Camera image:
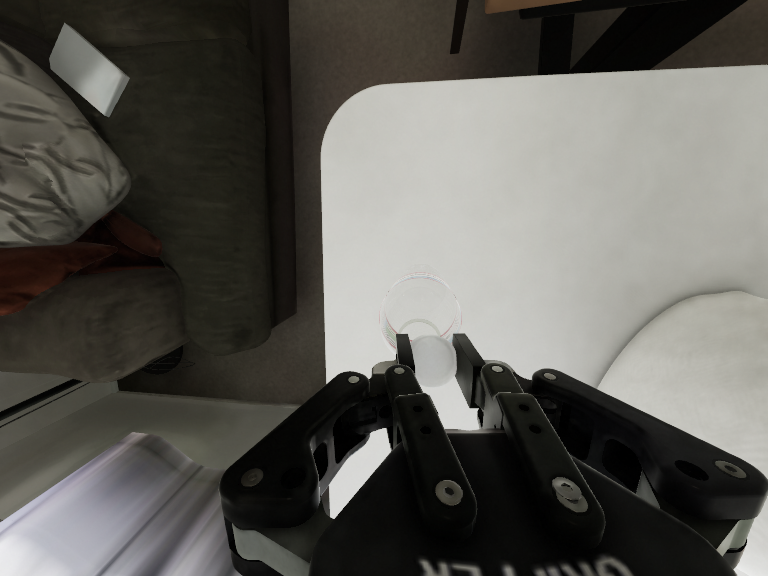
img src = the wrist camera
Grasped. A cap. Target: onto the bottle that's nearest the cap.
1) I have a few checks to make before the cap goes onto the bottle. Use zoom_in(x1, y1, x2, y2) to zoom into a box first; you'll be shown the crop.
zoom_in(400, 290, 500, 390)
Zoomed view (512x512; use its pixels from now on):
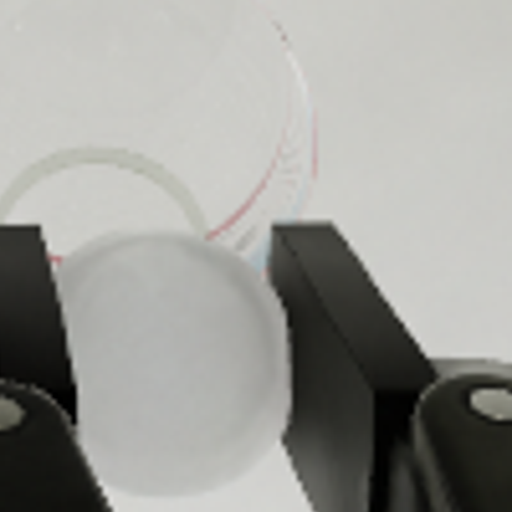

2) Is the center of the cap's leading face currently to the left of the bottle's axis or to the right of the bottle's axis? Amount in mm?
5.9 mm right

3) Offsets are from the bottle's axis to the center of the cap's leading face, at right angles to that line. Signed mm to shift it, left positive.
5.9 mm

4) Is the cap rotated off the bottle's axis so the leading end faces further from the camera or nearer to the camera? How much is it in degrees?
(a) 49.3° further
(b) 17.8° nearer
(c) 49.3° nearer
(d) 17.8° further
d

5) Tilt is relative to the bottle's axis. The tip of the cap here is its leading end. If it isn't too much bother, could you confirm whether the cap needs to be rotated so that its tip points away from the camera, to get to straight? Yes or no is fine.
No

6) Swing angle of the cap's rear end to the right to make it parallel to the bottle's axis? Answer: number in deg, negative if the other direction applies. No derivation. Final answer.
-8.2

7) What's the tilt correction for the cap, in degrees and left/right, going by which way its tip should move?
8.2° right

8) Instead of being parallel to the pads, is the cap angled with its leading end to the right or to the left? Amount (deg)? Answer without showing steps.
0.0°

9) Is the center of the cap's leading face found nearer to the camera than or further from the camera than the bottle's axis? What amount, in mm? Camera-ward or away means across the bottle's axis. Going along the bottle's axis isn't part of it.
5.0 mm further
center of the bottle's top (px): (96, 290)
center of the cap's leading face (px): (150, 354)
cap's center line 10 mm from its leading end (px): (165, 365)
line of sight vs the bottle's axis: 21.8°
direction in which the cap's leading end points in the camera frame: [-0.01, 0.13, 0.99]
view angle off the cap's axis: 11.2°
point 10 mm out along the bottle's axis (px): (95, 325)
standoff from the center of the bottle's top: 6.0 mm
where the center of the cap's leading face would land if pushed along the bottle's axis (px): (149, 332)
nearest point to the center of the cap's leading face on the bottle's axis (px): (95, 310)
